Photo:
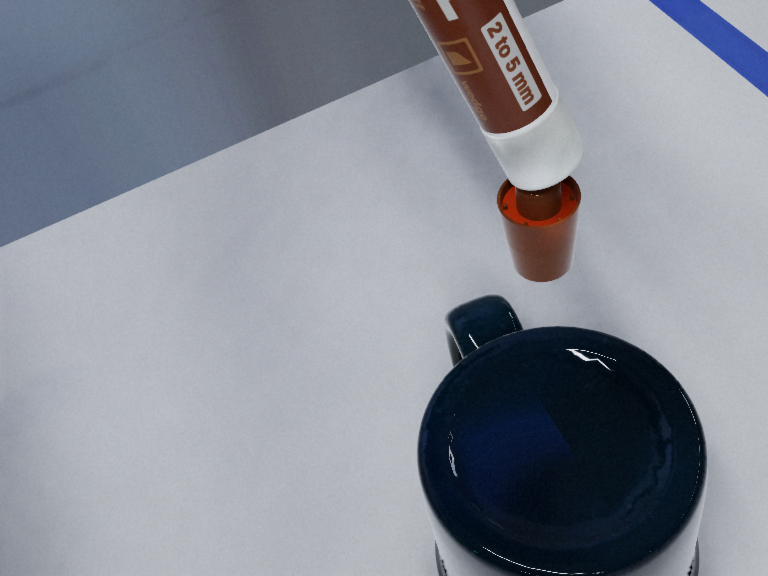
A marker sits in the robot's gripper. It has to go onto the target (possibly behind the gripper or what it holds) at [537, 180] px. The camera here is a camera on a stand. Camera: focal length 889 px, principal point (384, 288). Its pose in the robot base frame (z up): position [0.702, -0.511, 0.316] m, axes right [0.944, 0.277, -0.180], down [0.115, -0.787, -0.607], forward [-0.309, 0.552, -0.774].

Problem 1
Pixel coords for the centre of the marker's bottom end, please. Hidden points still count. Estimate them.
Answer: (545, 161)
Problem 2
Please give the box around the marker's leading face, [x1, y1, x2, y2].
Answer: [508, 133, 584, 191]
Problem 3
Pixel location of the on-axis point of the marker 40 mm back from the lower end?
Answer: (469, 14)
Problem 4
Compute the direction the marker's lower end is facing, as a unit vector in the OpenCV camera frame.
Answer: [0.48, 0.62, 0.62]
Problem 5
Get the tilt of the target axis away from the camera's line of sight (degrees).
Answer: 44°
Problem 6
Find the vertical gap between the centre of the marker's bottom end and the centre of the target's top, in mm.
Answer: 3.9 mm
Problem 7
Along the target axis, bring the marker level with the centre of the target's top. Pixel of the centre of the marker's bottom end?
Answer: (546, 174)
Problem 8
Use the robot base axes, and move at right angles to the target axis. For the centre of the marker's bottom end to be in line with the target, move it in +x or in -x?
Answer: -x
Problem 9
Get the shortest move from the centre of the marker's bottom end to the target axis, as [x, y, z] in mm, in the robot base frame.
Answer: [-1.7, -1.9, 0.0]
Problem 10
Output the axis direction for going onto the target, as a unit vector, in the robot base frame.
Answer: [0.00, 0.00, -1.00]
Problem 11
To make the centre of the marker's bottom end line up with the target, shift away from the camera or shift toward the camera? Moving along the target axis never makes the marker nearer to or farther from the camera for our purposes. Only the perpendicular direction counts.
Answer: toward
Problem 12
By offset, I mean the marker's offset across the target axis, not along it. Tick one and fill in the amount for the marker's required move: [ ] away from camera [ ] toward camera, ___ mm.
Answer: Toward camera, 1.5 mm
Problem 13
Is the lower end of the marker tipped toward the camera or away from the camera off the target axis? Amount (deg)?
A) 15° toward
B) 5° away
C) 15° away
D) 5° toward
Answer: D
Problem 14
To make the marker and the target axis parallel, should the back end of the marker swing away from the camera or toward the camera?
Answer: toward
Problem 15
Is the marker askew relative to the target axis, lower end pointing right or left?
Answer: right
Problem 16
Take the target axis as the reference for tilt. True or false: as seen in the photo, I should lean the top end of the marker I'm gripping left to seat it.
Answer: False
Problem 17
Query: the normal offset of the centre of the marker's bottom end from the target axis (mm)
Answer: 2.6 mm
